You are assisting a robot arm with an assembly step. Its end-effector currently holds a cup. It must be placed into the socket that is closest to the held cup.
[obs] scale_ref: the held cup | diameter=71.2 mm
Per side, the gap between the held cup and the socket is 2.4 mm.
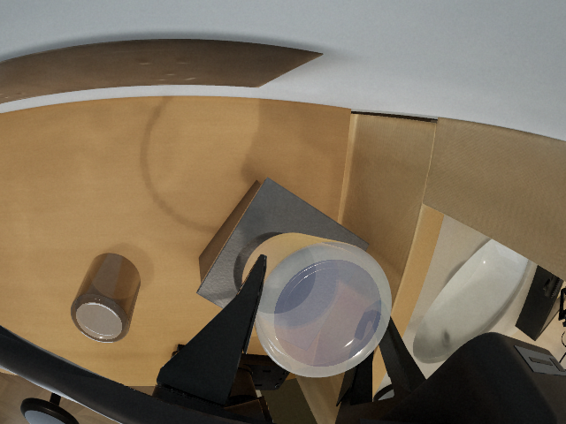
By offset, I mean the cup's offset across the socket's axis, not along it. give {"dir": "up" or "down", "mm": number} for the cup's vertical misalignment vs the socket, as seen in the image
{"dir": "up", "mm": 2.6}

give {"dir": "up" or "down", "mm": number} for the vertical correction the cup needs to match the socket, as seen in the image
{"dir": "down", "mm": 2.6}
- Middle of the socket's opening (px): [275, 273]
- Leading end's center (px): [292, 282]
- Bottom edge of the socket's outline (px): [275, 313]
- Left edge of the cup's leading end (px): [241, 283]
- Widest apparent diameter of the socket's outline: 83 px
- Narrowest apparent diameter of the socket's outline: 80 px
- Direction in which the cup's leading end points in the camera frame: [-0.18, 0.06, 0.98]

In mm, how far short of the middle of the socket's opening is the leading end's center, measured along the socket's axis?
Hard to tell from nearly end-on: probably 40 to 66 mm. A side view would settle it.
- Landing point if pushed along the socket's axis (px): [278, 270]
